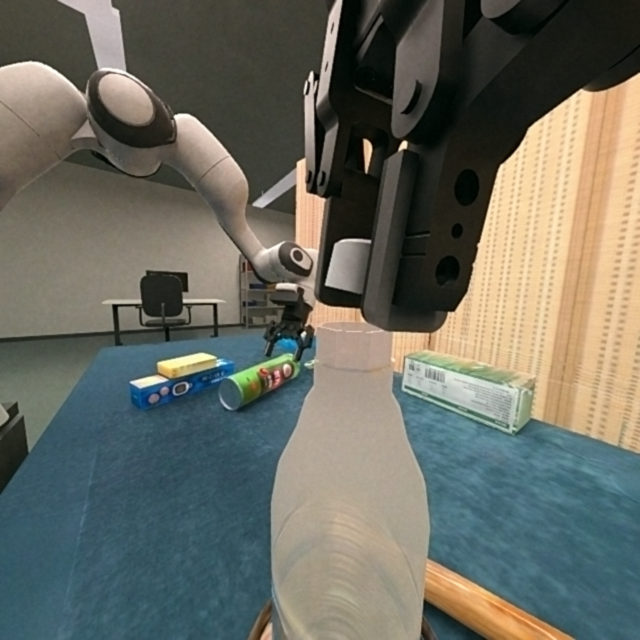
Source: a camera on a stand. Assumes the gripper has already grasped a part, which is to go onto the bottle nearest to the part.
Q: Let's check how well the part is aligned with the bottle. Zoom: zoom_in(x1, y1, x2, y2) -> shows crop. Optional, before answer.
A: zoom_in(270, 190, 470, 390)
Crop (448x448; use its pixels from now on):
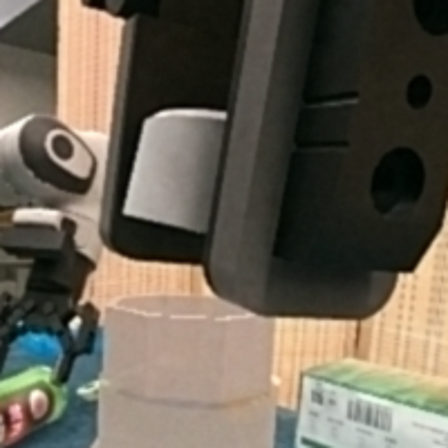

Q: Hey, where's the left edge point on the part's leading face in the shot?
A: (124, 213)

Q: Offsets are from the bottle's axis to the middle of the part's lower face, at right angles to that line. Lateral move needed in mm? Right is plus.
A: -5.0 mm

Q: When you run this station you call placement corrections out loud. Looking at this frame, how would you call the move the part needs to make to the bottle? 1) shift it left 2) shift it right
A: 1

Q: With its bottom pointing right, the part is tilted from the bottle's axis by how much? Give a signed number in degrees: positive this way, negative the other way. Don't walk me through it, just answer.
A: -12

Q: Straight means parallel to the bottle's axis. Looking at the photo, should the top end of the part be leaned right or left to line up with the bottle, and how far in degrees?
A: Left, 12°

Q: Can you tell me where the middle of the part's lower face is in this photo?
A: (226, 237)

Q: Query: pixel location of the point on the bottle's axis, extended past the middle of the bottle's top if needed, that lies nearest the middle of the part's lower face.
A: (191, 237)

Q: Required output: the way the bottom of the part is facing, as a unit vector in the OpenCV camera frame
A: [-0.23, 0.96, 0.14]

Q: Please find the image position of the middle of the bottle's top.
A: (188, 304)
